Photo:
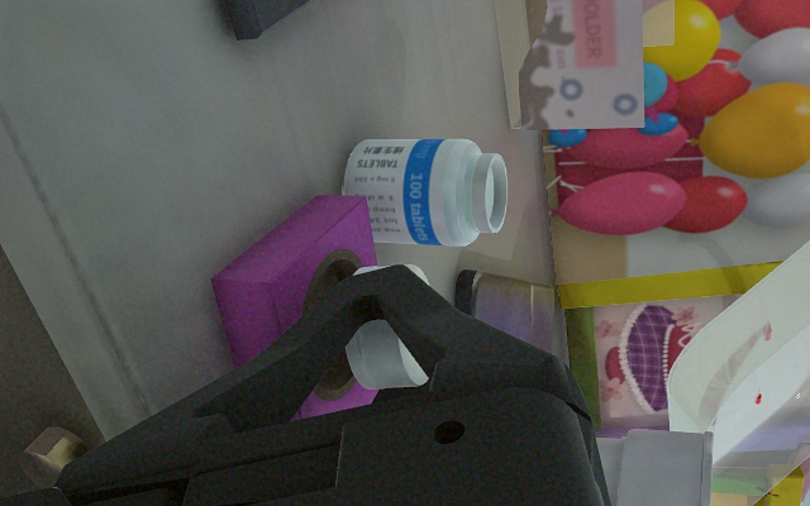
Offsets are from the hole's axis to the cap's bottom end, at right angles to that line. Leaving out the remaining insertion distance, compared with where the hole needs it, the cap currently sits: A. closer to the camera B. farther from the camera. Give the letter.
A
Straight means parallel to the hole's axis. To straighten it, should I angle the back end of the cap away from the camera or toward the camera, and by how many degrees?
Toward the camera, 1.9 degrees
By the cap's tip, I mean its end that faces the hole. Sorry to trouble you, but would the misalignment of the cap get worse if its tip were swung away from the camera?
No
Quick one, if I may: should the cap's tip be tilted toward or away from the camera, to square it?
Away
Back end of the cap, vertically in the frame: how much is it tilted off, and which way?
7.9°, up
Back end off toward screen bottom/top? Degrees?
Toward screen top, 7.9°
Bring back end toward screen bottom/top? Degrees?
Toward screen bottom, 7.9°
